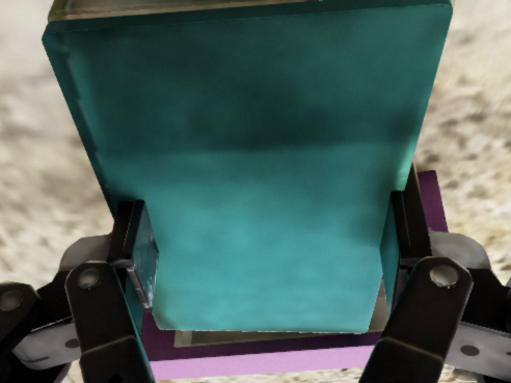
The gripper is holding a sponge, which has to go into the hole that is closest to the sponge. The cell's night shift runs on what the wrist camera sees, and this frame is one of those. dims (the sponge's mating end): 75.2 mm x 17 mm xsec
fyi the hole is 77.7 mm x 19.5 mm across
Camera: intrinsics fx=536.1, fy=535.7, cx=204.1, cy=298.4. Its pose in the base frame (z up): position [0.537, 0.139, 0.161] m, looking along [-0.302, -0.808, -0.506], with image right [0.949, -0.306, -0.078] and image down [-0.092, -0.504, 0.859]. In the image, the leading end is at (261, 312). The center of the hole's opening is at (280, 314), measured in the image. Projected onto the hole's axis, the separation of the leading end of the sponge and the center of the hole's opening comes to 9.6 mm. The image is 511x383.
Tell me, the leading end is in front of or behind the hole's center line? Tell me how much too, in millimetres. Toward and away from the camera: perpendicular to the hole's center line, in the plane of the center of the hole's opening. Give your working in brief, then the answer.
Leading end at (261, 312), hole at (280, 314)
Gap along the axis ≈ 9.6 mm
Pushed straight in, it lands at (267, 324)
Its miss has a component of 4.8 px toward the viewer
Scale that way ≈ 2.28 px/mm
Offset = 4.8 / 2.28 = 2.1 mm
Answer: In front, 2.1 mm
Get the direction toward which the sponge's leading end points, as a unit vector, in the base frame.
[-0.18, -0.98, 0.02]
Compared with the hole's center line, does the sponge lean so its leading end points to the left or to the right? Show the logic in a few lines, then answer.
Leading end at (261, 312)
50 mm back along its center line: (256, 223)
If it were straight, that would be at (223, 228)
The difference has a component of 31.7 px to the right
At about 3.52 px/mm, that's 31.7 / 3.52 = 9.0 mm
Its rear end leans asin(9.0 / 50) = 10° that way, so its leading end points to the left
Answer: Left
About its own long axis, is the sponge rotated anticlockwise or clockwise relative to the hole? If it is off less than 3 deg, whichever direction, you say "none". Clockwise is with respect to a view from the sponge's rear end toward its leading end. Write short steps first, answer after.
Across its leading end, its midline runs from (162, 311) to (367, 313)
Matched to the hole, that would run from (161, 312) to (367, 312)
So it's rolled about 1° clockwise
Answer: none
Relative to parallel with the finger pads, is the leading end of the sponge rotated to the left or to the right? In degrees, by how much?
0 deg
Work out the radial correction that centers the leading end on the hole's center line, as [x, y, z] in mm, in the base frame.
[4.8, 0.0, -4.1]
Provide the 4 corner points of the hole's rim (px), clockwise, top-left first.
(185, 302), (385, 281), (390, 328), (181, 345)
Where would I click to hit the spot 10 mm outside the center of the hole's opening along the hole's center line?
(274, 301)
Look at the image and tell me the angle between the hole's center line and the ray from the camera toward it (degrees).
31 deg
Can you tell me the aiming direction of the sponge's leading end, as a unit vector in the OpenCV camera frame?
[0.12, 0.53, 0.84]
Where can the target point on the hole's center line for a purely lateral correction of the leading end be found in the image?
(275, 301)
